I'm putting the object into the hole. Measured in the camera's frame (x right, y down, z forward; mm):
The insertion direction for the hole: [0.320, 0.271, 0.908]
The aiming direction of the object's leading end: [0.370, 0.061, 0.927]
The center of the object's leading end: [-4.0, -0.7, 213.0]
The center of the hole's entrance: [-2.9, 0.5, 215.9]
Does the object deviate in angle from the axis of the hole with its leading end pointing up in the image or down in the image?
Up
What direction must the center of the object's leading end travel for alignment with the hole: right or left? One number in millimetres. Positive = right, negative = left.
0.1
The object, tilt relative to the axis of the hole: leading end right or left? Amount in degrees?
Right, 4°
